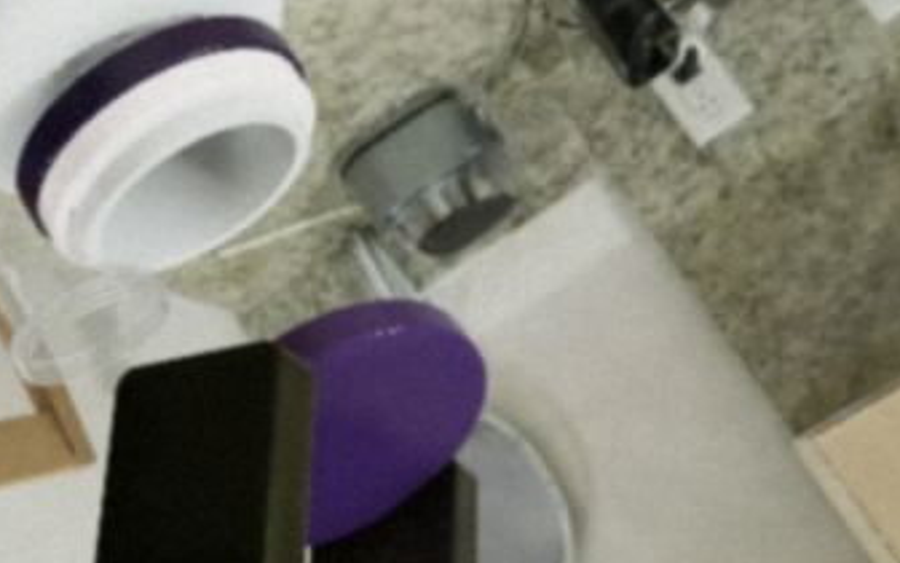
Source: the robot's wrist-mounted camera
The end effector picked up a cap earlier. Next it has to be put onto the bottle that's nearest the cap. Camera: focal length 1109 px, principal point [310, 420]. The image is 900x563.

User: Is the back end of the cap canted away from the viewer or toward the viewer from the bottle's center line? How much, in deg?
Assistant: 23° toward

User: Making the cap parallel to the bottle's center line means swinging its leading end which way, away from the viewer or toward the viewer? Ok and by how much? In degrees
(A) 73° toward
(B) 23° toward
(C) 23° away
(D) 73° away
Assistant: B
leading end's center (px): [331, 419]
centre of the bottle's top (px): [201, 199]
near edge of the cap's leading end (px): [279, 334]
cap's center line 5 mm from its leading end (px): [350, 449]
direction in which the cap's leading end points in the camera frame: [-0.43, -0.71, 0.56]
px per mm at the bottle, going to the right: 8.0

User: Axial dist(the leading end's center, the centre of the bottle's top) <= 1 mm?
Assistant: no
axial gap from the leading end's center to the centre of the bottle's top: 32.7 mm
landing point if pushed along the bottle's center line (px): [201, 200]
